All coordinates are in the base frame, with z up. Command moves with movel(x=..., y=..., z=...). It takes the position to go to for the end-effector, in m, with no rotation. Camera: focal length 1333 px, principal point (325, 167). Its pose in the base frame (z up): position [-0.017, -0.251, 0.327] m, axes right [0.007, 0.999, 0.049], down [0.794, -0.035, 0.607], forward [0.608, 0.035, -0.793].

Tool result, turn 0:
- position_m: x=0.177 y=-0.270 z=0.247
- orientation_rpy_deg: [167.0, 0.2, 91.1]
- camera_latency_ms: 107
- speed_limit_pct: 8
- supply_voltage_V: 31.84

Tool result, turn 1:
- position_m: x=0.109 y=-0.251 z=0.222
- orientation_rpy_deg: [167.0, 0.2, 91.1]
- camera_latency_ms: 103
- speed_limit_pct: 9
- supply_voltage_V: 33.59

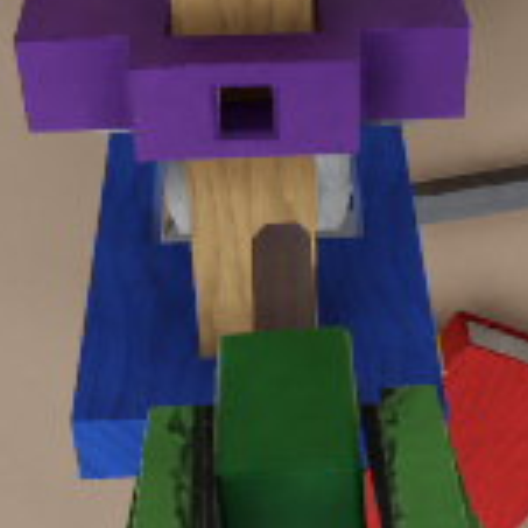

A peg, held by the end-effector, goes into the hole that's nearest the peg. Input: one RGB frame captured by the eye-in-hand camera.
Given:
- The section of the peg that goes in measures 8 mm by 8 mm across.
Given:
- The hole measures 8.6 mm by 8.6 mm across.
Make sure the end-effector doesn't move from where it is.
movel(x=0.109, y=-0.251, z=0.222)
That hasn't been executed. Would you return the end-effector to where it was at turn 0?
movel(x=0.177, y=-0.270, z=0.247)
